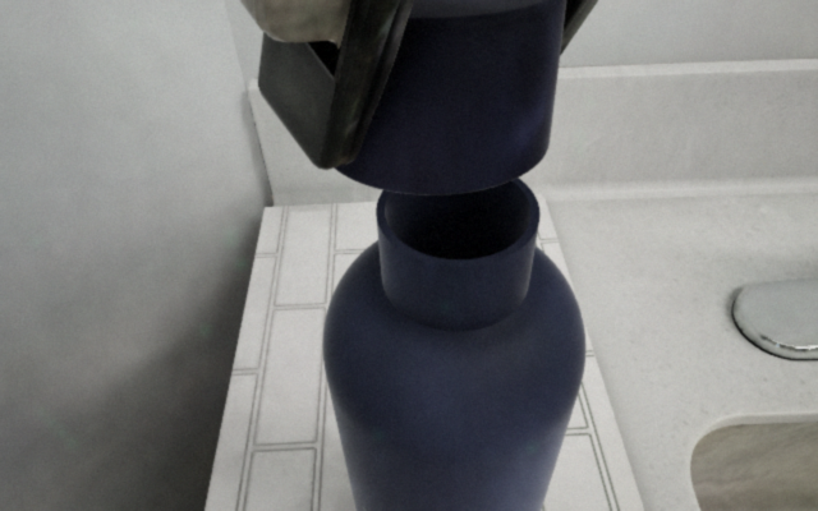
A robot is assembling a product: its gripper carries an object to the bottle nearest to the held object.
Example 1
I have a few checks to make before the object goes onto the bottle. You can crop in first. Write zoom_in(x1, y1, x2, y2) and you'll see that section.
zoom_in(120, 0, 630, 510)
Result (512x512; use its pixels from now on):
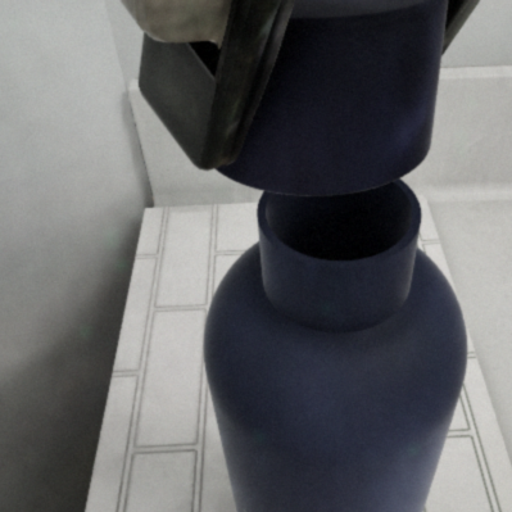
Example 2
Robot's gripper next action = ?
Tilt the object's rear end 9° nearer to the camera, pivoting on its lower end. Move the object 5.0 mm to the right and 7.4 mm further from the camera. Then push it straight on.
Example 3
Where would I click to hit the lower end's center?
(315, 141)
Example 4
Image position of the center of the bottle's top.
(338, 208)
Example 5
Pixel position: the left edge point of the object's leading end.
(203, 141)
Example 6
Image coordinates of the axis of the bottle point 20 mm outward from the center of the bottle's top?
(341, 132)
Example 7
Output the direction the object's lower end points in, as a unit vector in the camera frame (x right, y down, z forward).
[0.03, 0.81, 0.59]
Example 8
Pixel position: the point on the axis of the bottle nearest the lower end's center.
(341, 119)
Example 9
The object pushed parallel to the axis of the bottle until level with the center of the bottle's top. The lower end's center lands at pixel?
(315, 230)
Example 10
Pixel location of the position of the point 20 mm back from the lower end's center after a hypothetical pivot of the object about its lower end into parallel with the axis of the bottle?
(315, 38)
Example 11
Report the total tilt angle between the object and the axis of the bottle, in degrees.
9°
